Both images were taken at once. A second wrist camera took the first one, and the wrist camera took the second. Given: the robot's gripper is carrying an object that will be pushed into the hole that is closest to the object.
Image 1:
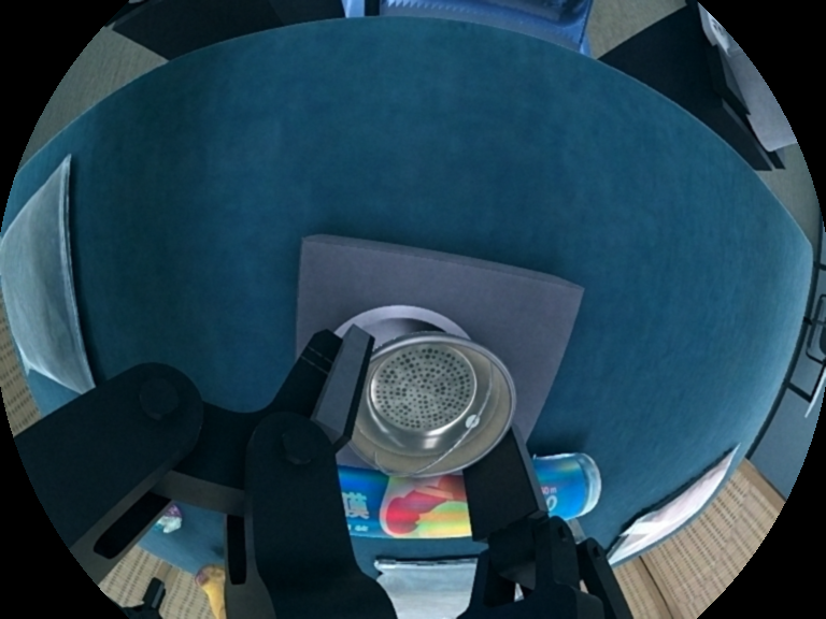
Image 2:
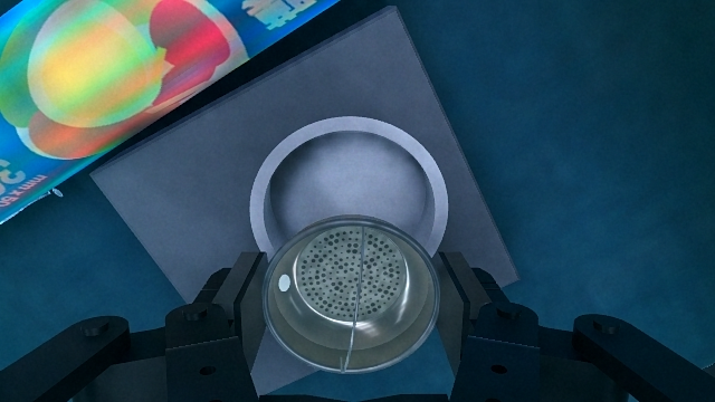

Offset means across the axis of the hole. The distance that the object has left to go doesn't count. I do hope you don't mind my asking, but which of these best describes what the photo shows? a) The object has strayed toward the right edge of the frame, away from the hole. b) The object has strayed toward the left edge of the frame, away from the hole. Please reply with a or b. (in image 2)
b

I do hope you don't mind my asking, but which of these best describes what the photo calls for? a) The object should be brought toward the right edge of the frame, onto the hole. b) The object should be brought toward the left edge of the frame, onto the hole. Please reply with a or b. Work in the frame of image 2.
a

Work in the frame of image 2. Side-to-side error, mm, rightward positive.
-1 mm

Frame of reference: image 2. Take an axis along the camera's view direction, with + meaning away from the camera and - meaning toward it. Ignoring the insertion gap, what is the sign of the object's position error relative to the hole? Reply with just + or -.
+

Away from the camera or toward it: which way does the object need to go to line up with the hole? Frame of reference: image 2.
toward
